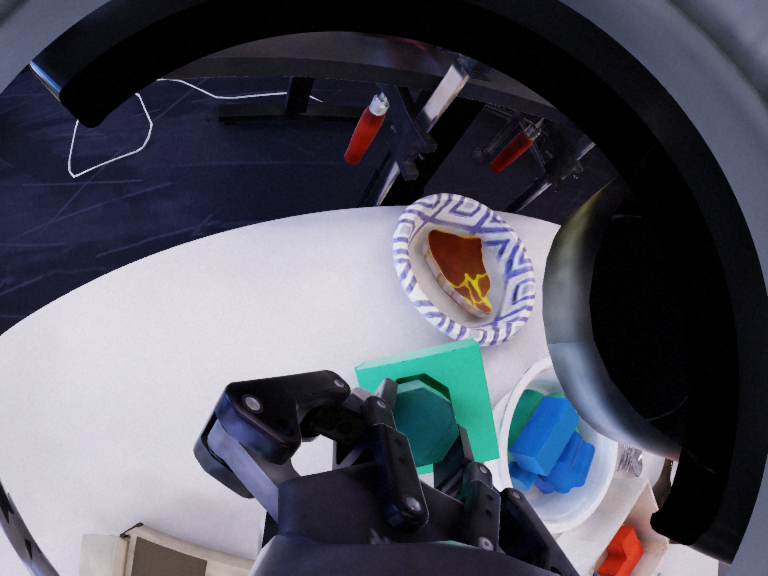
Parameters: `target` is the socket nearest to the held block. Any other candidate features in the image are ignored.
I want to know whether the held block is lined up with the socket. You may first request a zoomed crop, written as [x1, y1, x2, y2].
[340, 340, 480, 480]
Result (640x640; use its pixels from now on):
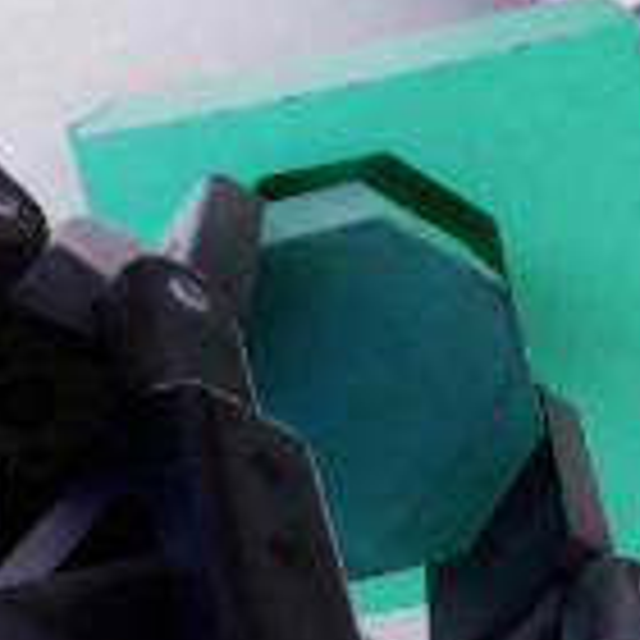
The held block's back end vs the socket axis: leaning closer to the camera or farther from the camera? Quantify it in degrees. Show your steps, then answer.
If it were straight, the held block would be seen about 18° from end-on
It's seen about 11° from end-on
Its back end leans 18 - 11 = 7° closer to the camera, so its leading end points farther from the camera
Final answer: closer, 7 degrees
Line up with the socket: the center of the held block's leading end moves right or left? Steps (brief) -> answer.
Leading end at [330, 340], socket at [356, 310]
Gap along the axis ≈ 6.1 mm
Pushed straight in, it lands at [333, 326]
Its miss has a component of 19.7 px left
Scale that way ≈ 7.61 px/mm
Offset = 19.7 / 7.61 = 2.6 mm
Final answer: right
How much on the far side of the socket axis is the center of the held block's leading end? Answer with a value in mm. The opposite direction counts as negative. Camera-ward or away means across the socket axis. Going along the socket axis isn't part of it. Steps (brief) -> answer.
Leading end at [330, 340], socket at [356, 310]
Gap along the axis ≈ 6.1 mm
Pushed straight in, it lands at [333, 326]
Its miss has a component of 19.3 px farther from the camera
Scale that way ≈ 7.16 px/mm
Offset = 19.3 / 7.16 = 2.7 mm
Final answer: 2.7
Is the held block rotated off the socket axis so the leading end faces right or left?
left
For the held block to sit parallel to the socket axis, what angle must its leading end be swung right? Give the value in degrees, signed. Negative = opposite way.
6
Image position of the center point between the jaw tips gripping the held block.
[350, 342]
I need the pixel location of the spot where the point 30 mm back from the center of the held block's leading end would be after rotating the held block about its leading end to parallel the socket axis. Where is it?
[312, 422]
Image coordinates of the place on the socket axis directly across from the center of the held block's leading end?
[353, 324]
